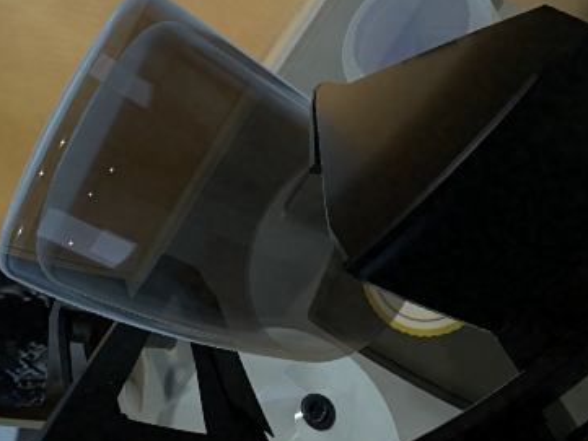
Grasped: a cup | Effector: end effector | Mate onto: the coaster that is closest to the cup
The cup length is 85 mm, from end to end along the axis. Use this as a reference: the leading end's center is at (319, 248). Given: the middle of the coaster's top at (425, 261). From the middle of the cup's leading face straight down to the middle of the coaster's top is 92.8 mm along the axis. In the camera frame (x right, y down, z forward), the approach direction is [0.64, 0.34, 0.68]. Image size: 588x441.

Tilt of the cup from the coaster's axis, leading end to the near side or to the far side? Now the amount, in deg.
Near side, 5°

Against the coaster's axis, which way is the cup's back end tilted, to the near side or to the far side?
Far side

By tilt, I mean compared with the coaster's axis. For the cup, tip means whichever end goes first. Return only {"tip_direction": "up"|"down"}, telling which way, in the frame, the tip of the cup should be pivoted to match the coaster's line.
{"tip_direction": "up"}

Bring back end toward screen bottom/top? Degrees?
Toward screen bottom, 9°

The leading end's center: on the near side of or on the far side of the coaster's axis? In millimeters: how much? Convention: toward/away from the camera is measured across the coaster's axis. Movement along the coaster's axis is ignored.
Near side, 4 mm

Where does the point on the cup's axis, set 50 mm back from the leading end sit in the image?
(184, 187)

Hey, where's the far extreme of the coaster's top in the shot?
(361, 253)

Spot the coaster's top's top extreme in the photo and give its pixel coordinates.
(434, 187)

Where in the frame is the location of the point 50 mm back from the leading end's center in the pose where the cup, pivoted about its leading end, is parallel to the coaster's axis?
(182, 220)

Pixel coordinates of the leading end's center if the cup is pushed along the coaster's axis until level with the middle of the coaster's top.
(432, 263)
